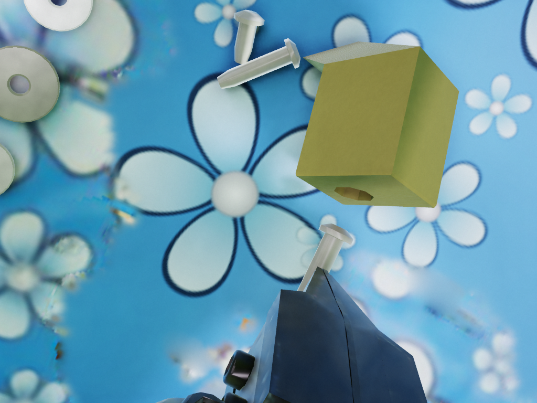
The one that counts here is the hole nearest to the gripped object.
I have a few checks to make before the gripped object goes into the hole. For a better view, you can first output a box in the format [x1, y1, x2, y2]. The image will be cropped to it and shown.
[270, 180, 380, 290]
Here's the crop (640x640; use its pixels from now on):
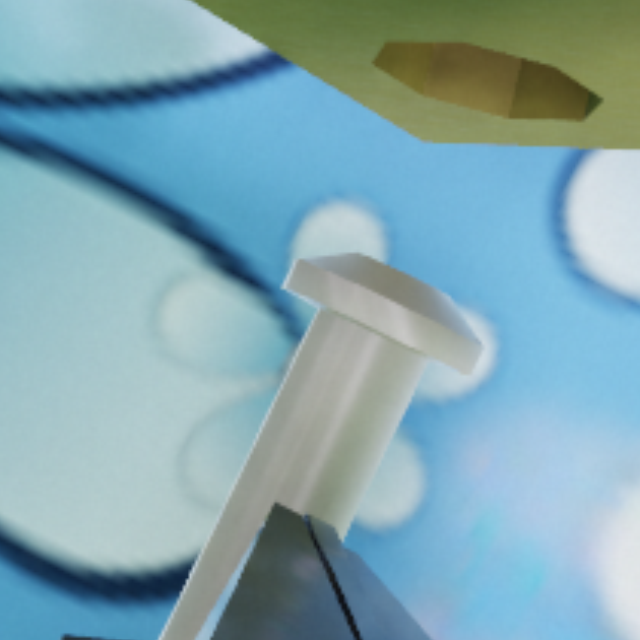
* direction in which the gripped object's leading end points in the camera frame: [0.44, -0.90, 0.03]

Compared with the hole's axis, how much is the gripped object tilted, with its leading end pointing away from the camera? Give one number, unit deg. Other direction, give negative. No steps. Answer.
-10

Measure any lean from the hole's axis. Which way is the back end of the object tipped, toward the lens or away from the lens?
Away from the lens
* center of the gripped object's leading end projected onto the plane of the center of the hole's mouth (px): (444, 96)

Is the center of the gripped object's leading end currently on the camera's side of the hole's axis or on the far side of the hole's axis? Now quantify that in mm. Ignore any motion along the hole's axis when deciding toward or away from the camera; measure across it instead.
far side, 3.4 mm

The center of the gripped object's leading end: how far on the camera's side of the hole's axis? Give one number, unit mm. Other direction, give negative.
-3.4

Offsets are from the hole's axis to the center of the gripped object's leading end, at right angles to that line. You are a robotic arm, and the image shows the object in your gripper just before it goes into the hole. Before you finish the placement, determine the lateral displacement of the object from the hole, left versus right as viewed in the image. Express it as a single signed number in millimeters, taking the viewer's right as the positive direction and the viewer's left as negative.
-1.4 mm

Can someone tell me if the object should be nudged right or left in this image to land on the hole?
It should be nudged right.

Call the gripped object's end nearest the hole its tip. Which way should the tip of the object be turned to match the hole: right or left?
Left
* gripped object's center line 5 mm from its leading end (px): (345, 391)
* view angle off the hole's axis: 74°
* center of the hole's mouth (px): (486, 81)
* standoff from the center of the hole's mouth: 7.3 mm
